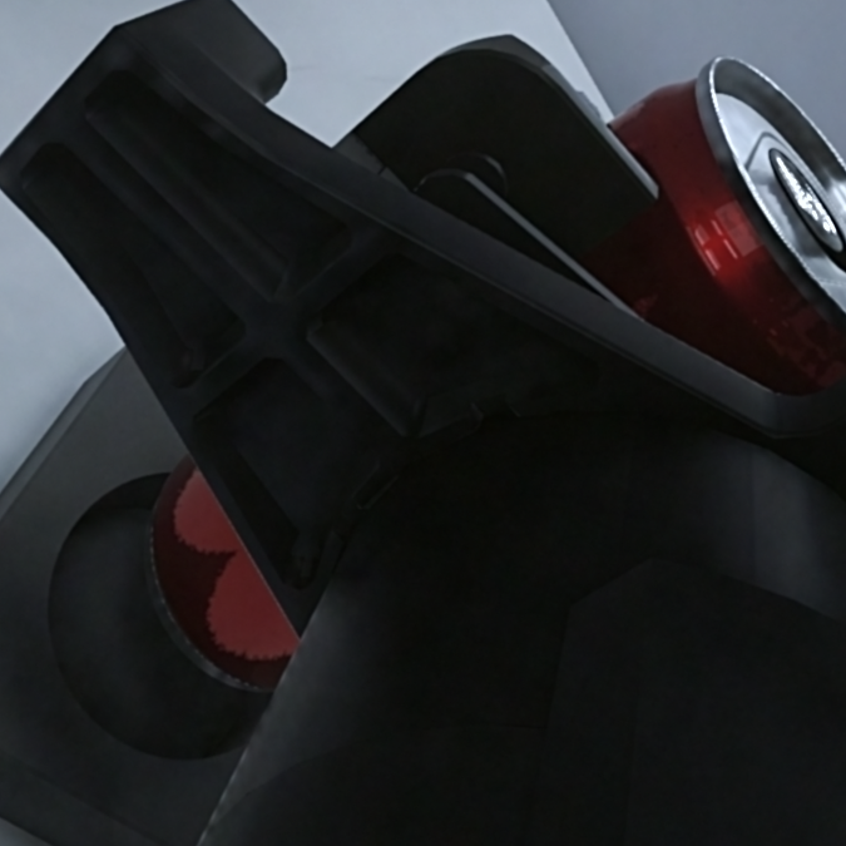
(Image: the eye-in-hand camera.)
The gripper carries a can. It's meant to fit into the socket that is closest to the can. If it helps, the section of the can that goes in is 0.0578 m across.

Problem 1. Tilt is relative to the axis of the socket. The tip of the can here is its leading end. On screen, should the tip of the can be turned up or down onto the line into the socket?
up
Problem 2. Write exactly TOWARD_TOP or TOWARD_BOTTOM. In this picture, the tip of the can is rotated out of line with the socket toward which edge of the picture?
TOWARD_BOTTOM
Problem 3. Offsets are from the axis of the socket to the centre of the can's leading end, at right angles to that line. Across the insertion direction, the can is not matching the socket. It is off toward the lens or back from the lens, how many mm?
Back from the lens, 10.8 mm.
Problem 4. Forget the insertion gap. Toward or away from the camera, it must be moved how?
Toward the camera
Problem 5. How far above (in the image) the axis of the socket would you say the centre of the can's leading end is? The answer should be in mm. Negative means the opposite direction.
0.3
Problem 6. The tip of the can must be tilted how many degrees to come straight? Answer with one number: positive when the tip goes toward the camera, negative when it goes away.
-4°
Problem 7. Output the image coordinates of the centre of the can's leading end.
(253, 569)
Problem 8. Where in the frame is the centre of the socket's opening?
(191, 606)
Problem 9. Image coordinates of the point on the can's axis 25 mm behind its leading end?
(324, 523)
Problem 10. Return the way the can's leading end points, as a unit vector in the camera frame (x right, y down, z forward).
[-0.71, 0.51, 0.48]
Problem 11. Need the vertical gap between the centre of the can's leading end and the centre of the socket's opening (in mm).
9.9
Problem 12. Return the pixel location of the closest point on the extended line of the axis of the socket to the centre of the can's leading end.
(215, 592)
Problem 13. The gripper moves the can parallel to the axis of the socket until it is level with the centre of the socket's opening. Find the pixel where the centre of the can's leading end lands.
(229, 583)
